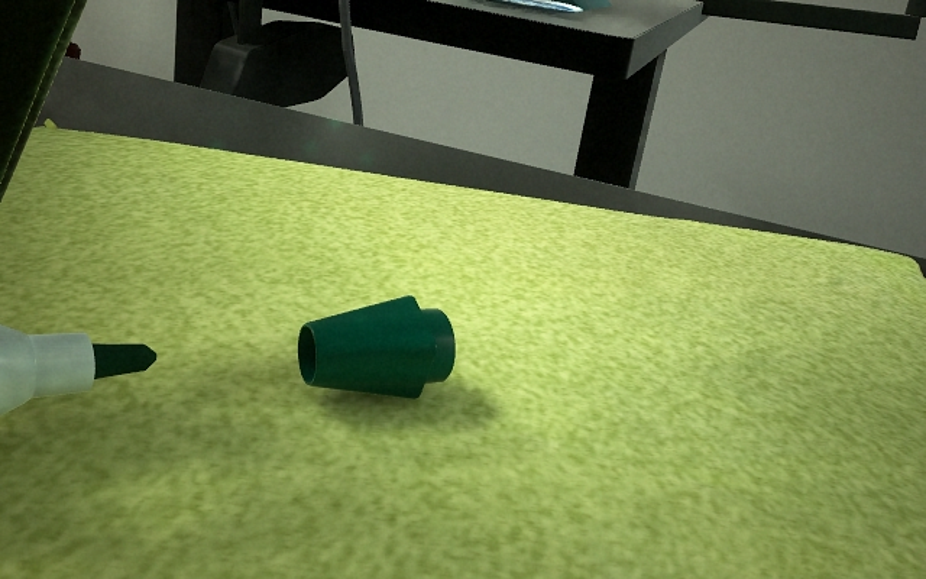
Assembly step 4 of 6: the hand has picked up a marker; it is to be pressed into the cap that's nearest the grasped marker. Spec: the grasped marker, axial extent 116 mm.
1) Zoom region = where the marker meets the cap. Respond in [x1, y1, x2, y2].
[0, 59, 520, 579]
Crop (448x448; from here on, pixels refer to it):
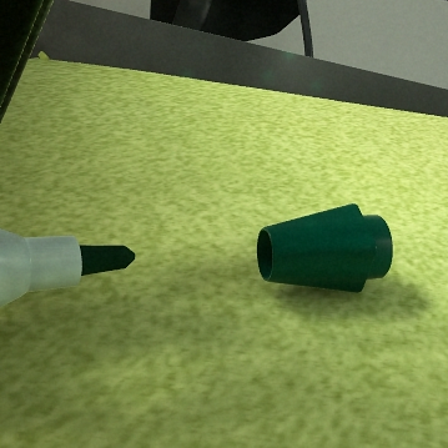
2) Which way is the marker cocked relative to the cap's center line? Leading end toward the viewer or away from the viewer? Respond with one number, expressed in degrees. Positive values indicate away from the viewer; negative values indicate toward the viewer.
11.4
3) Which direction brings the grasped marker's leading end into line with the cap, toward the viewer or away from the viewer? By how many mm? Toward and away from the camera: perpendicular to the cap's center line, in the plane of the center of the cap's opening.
Away, 2.5 mm
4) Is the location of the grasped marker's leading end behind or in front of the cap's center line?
In front
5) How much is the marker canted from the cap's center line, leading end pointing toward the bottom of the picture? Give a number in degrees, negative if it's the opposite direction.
-1.0
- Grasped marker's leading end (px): (133,256)
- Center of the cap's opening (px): (264,254)
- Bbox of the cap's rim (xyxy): [257, 229, 272, 279]
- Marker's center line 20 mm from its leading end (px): (30,264)
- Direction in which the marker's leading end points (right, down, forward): [0.78, -0.04, 0.62]
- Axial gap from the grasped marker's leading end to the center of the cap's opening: 28.5 mm
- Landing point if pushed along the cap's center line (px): (267,247)
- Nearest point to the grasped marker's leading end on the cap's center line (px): (132,263)
